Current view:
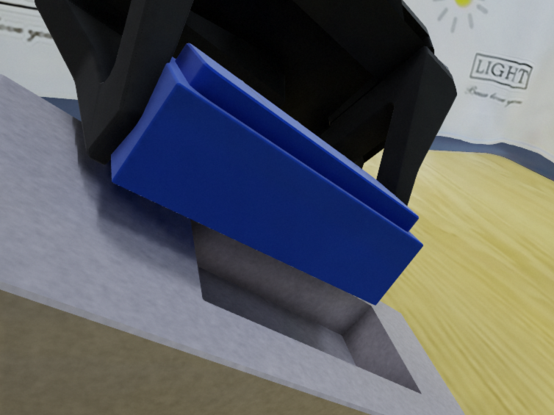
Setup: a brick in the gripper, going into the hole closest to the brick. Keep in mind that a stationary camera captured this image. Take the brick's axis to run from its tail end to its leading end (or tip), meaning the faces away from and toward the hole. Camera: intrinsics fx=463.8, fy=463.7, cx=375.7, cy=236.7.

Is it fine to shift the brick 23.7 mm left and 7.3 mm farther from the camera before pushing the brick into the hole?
No. That move goes the wrong way. Tilt the brick's tail end 6 deg right and 2 deg closer to the camera, pivoting on its leading end. Shift the brick 23.7 mm right and 7.3 mm farther from the camera. Then push it straight in.

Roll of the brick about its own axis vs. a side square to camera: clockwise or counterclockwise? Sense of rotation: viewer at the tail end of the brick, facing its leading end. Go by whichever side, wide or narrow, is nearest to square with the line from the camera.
counterclockwise

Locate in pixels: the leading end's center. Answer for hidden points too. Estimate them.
(253, 222)

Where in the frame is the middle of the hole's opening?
(313, 303)

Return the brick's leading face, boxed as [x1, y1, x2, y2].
[109, 124, 376, 306]

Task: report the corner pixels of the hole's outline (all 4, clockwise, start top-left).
(187, 199), (371, 306), (422, 394), (202, 300)

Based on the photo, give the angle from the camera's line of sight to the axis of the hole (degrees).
70

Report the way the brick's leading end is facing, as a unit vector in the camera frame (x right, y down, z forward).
[-0.61, 0.78, 0.13]

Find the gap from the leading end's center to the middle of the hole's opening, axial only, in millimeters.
7.7

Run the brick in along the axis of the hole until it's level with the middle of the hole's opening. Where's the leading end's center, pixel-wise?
(231, 246)

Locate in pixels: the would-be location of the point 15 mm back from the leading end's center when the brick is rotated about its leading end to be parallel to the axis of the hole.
(296, 174)

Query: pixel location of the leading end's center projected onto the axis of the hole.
(333, 282)
